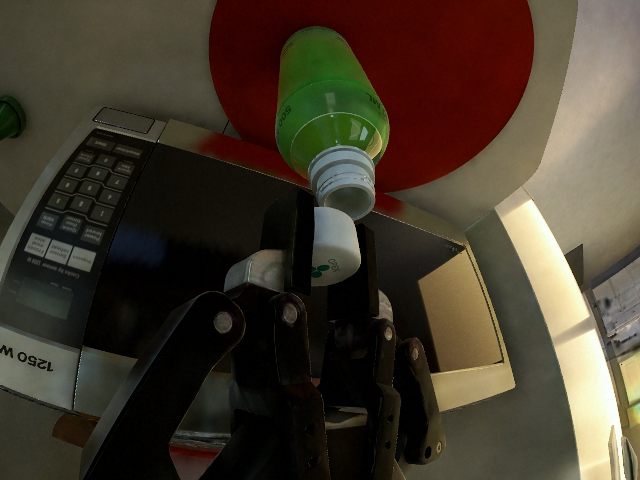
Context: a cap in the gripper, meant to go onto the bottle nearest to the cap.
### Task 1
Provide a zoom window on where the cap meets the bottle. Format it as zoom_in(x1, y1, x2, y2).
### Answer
zoom_in(220, 80, 440, 300)
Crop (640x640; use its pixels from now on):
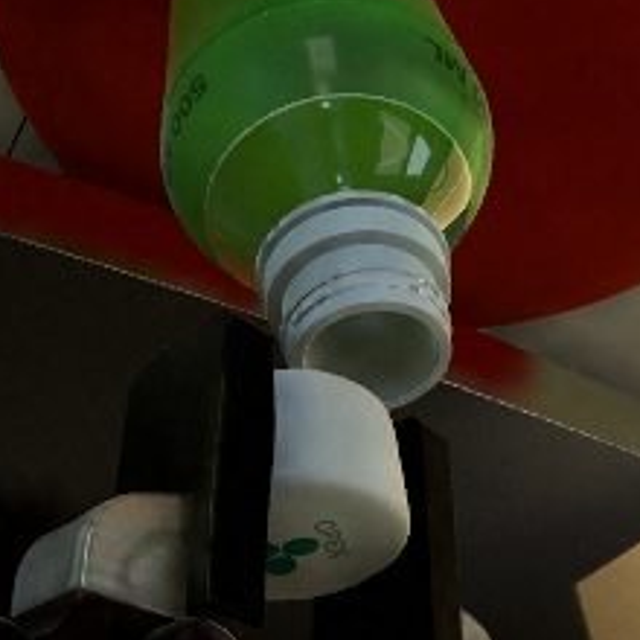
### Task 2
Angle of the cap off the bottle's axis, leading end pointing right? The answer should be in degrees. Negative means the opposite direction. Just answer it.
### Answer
-0.3
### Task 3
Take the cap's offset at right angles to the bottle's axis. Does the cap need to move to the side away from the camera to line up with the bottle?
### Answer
Yes
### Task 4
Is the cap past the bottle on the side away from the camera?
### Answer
No
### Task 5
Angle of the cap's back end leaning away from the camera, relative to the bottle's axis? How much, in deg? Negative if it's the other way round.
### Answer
-0.1
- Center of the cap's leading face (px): (283, 439)
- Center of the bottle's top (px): (371, 361)
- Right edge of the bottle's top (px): (453, 350)
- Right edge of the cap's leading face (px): (392, 423)
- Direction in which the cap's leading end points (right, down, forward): [-0.09, -0.80, 0.59]
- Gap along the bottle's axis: 15 mm
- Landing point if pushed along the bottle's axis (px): (275, 360)
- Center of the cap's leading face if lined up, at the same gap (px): (386, 439)
